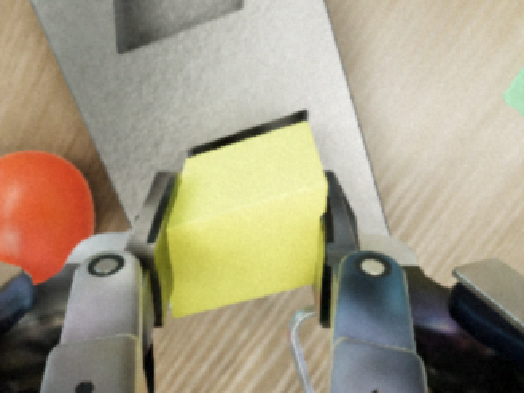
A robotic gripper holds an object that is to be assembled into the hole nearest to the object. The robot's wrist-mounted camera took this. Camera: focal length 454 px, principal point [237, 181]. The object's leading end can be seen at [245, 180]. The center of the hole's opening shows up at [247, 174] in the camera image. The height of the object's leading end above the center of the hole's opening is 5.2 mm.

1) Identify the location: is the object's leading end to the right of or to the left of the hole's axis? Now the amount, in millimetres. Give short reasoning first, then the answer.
Leading end at [245, 180], hole at [247, 174]
Gap along the axis ≈ 5.2 mm
Pushed straight in, it lands at [245, 175]
Its miss has a component of 1.5 px left
Scale that way ≈ 3.05 px/mm
Offset = 1.5 / 3.05 = 0.5 mm
Answer: Left, 0.5 mm
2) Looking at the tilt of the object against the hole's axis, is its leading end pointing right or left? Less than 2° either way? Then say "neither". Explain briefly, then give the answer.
Leading end at [245, 180]
30 mm back along its center line: [243, 233]
If it were straight, that would be at [245, 213]
The difference has a component of 1.3 px left
At about 3.9 px/mm, that's 1.3 / 3.9 = 0.3 mm
Its rear end leans asin(0.3 / 30) = 1° that way, so its leading end points right
Answer: neither
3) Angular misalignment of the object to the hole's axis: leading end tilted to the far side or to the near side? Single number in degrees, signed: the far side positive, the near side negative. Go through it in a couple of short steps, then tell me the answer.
Leading end at [245, 180]
30 mm back along its center line: [243, 233]
If it were straight, that would be at [245, 213]
The difference has a component of 21.0 px to the far side
At about 3.64 px/mm, that's 21.0 / 3.64 = 5.8 mm
Its rear end leans asin(5.8 / 30) = 11° that way, so its leading end points to the near side
Answer: -11
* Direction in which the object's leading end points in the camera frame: [0.03, -0.46, 0.89]
